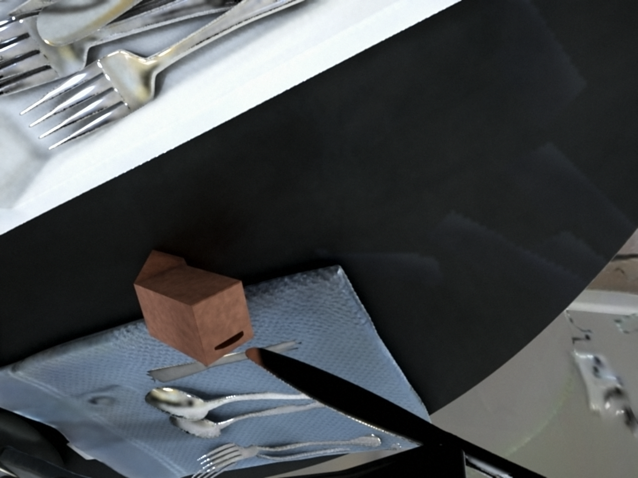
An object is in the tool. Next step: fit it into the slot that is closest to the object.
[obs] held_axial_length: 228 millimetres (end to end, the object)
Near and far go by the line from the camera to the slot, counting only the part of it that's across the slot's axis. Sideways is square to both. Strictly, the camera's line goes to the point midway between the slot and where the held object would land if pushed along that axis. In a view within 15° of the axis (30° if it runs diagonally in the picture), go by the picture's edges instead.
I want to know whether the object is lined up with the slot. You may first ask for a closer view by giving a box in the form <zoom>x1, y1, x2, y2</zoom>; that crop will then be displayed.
<zoom>180, 310, 320, 450</zoom>
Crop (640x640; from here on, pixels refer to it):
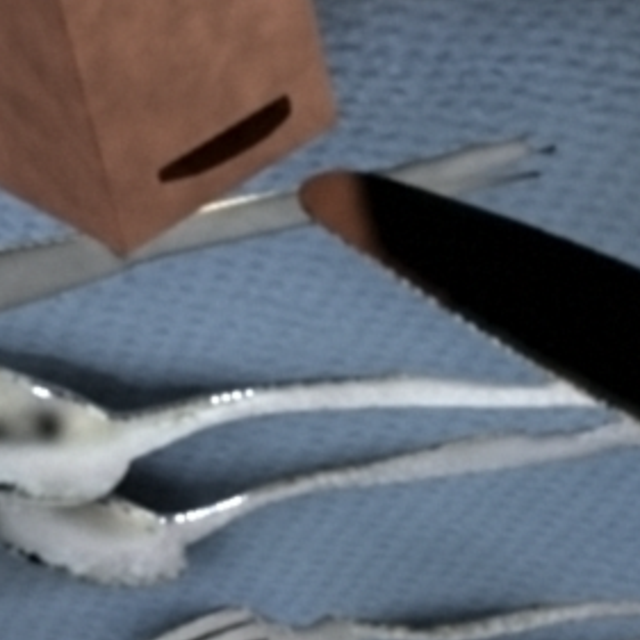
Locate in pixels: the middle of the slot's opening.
(227, 145)
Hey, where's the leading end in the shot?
(308, 180)
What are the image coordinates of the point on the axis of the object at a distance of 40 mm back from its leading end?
(548, 296)
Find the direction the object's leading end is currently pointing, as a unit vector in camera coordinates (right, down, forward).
[-0.72, -0.13, 0.68]
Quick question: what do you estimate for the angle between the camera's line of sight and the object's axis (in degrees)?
43°
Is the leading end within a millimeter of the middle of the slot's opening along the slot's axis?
No
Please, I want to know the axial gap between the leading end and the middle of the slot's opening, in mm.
3.7 mm
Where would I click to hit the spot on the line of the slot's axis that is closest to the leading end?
(247, 153)
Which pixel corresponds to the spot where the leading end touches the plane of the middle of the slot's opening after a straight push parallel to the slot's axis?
(288, 171)
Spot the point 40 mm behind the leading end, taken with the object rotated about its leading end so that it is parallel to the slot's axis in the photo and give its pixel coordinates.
(551, 288)
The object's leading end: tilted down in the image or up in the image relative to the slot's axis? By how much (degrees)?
Up, 1°
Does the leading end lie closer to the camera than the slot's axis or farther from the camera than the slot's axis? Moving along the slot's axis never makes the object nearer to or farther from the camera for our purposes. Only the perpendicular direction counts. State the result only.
Farther
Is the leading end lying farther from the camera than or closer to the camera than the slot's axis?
Farther
